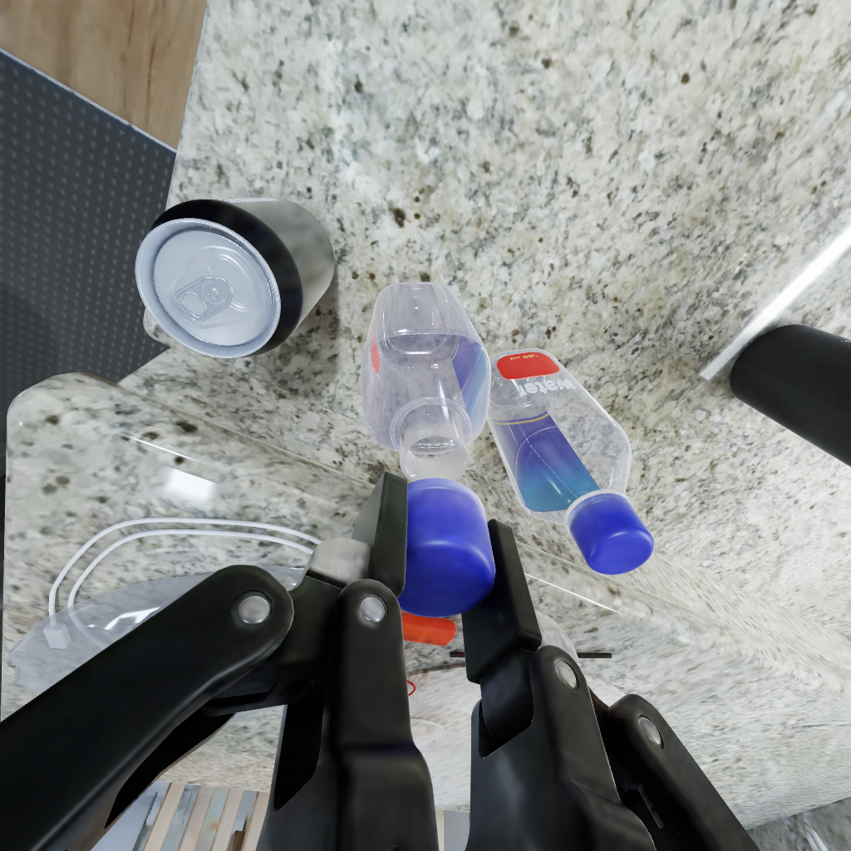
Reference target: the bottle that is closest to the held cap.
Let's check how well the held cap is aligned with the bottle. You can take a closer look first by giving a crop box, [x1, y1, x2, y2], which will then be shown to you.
[310, 400, 560, 650]
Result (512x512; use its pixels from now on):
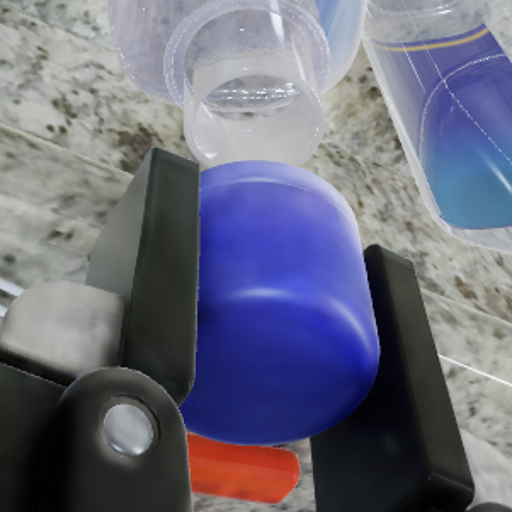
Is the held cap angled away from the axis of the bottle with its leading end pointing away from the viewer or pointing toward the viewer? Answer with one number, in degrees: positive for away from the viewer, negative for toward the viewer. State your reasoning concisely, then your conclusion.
If it were straight, the held cap would be seen about 46° from end-on
It's seen about 43° from end-on
Its tail end leans 46 - 43 = 3° toward the viewer, so its leading end points away from the viewer
Answer: +3
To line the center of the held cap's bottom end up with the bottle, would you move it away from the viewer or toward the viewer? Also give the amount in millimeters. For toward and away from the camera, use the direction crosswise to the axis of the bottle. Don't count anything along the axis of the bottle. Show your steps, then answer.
Leading end at (254, 242), bottle at (254, 126)
Gap along the axis ≈ 27.3 mm
Pushed straight on, it lands at (242, 129)
Its miss has a component of 1.8 px away from the viewer
Scale that way ≈ 4.5 px/mm
Offset = 1.8 / 4.5 = 0.4 mm
Answer: 0.4 mm toward
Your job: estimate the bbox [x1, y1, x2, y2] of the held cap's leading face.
[149, 158, 357, 316]
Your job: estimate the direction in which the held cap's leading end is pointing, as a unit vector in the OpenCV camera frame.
[-0.01, -0.48, 0.88]
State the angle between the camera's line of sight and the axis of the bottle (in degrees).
37
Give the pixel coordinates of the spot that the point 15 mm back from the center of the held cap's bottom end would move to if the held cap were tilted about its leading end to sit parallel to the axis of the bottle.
(262, 327)
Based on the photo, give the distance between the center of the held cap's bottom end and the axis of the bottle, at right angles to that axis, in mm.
2.3
